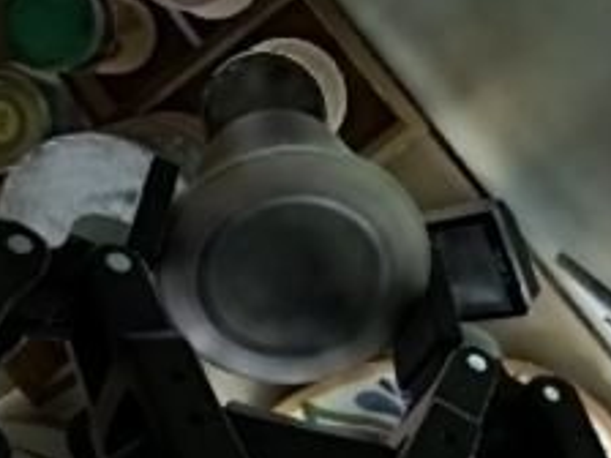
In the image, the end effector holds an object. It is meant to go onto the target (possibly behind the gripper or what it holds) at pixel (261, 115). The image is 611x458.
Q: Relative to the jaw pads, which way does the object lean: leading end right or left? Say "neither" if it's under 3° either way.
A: neither
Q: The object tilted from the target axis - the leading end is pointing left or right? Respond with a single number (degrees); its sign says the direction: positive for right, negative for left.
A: -8
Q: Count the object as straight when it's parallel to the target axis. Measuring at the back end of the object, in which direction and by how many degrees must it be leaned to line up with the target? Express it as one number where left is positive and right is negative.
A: +8°
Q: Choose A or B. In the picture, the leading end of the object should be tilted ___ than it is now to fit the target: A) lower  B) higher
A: A
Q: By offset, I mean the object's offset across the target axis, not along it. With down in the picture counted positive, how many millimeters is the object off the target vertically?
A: 18.4 mm
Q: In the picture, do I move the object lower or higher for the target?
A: Move it higher in the picture.
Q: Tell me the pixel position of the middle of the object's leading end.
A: (276, 182)
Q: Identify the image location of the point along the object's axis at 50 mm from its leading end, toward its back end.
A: (290, 258)
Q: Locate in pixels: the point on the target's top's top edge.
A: (261, 53)
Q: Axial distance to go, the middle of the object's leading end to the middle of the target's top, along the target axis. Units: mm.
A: Can't tell exactly when looking along the axis: roughly 21 to 49 mm. A side view would settle it.
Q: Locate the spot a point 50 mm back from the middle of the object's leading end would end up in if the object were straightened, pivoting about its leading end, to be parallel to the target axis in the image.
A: (261, 215)
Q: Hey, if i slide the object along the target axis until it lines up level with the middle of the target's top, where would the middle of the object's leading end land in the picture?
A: (283, 168)
